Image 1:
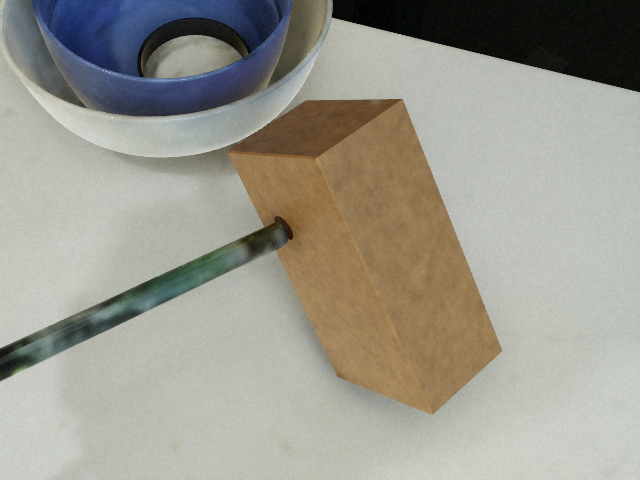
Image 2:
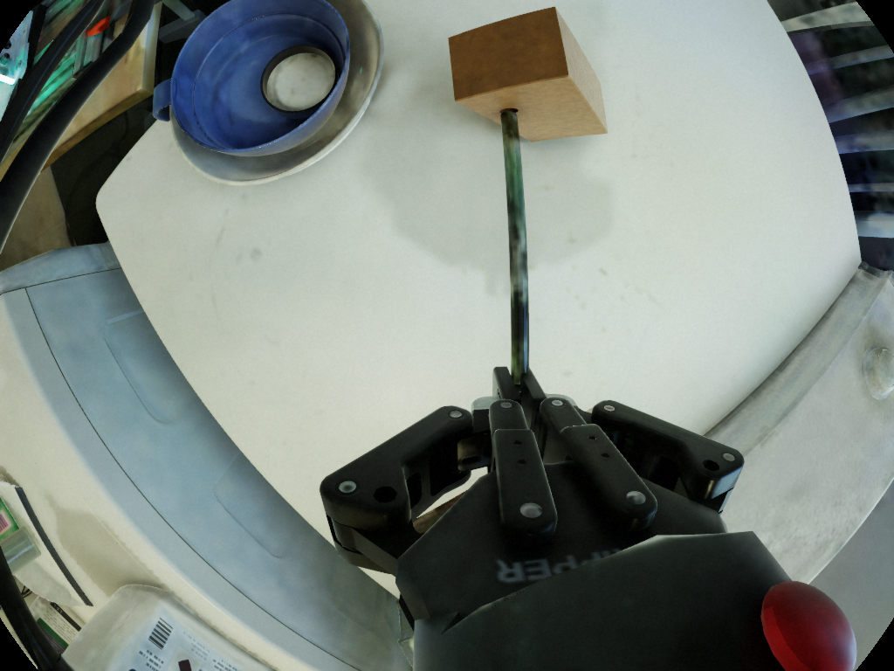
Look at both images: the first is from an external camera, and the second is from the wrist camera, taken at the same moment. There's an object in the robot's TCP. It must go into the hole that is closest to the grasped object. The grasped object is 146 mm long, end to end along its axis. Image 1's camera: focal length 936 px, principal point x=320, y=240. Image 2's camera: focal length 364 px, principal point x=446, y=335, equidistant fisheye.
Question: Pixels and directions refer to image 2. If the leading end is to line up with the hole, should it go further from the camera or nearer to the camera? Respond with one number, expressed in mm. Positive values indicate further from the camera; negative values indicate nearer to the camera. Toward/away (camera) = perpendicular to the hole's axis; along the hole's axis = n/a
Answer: -2
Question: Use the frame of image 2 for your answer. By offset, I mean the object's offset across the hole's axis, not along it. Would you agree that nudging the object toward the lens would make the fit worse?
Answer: No
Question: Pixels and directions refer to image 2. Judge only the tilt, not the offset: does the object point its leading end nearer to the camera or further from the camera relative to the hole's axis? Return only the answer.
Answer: further
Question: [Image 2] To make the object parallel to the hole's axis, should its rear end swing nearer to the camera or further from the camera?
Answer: further
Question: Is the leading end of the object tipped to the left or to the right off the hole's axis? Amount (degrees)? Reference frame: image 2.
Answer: 1.2° right
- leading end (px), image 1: x=282, y=232
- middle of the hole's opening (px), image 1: x=283, y=228
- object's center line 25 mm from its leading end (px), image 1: x=220, y=261
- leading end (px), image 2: x=508, y=113
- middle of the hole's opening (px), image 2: x=508, y=111
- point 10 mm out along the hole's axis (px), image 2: x=511, y=129
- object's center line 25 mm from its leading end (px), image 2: x=512, y=157
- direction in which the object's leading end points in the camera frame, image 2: [-0.02, -1.00, -0.06]
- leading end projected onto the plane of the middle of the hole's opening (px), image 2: x=508, y=112
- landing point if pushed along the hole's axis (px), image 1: x=284, y=231
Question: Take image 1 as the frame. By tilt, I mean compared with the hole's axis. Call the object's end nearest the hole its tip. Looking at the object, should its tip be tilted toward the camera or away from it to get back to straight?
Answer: toward
